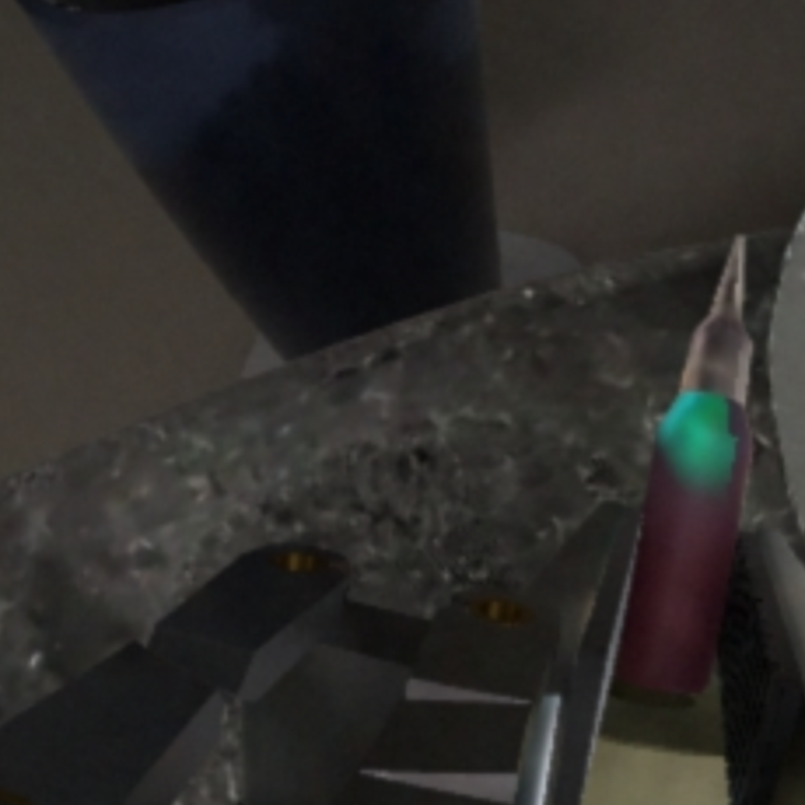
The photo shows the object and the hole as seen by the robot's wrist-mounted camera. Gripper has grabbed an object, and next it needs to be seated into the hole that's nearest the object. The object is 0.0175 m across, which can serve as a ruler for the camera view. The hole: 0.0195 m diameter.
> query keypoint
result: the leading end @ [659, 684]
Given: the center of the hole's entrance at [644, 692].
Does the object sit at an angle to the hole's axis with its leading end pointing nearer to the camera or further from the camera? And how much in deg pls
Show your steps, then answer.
If it were straight, the object would be seen about 77° from end-on
It's seen about 83° from end-on
Its tail end leans 83 - 77 = 6° further from the camera, so its leading end points nearer to the camera
Final answer: 6° nearer

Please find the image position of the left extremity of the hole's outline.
[593, 682]

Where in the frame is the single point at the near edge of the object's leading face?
[658, 690]

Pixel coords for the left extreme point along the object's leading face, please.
[610, 675]

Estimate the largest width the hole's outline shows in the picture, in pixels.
105

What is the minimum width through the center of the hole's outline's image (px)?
24

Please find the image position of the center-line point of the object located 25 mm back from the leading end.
[685, 544]

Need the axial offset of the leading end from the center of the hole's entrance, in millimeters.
4.7

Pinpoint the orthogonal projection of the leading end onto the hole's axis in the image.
[649, 669]

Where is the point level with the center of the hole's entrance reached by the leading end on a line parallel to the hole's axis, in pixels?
[654, 709]

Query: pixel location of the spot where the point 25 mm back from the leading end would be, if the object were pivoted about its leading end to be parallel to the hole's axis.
[686, 544]

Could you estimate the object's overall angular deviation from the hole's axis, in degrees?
6
